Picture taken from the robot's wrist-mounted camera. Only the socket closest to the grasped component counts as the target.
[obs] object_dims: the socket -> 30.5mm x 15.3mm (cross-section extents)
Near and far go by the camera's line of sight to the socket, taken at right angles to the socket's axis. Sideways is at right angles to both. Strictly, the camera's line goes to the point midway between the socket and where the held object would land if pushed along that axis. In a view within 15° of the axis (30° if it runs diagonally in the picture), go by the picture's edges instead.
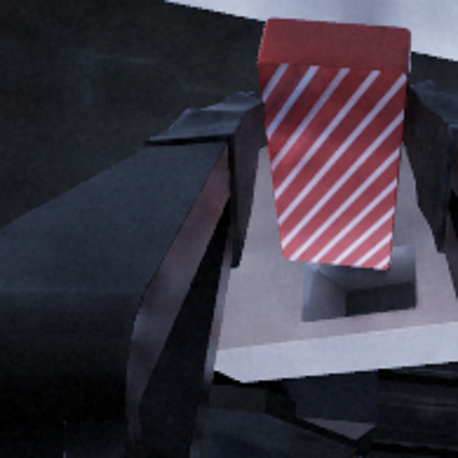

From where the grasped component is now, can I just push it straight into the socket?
No. Swing the grasped component's rear end 19° toward the bottom of the picture and 20° to the far side, pivoting on its leading end. Roll it 3° counterclockwise, as seen from its rear end. Shift the grasped component 4 mm toward the bottom of the picture and 4 mm to the near side. Then push it straight in.
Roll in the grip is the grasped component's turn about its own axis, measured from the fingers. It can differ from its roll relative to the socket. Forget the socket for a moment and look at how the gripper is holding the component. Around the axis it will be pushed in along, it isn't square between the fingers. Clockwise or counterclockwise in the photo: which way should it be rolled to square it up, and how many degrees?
counterclockwise, 7 degrees
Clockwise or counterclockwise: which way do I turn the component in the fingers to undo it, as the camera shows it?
counterclockwise
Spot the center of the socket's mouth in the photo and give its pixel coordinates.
(357, 283)
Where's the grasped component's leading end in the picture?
(337, 245)
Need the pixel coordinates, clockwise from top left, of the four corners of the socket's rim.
(304, 261), (415, 243), (417, 308), (301, 323)
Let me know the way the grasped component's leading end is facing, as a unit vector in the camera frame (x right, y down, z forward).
[0.02, 0.64, 0.77]
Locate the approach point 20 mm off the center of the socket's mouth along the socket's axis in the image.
(317, 254)
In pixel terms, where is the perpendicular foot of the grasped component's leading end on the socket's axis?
(337, 268)
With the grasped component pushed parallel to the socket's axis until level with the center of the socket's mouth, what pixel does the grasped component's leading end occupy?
(357, 260)
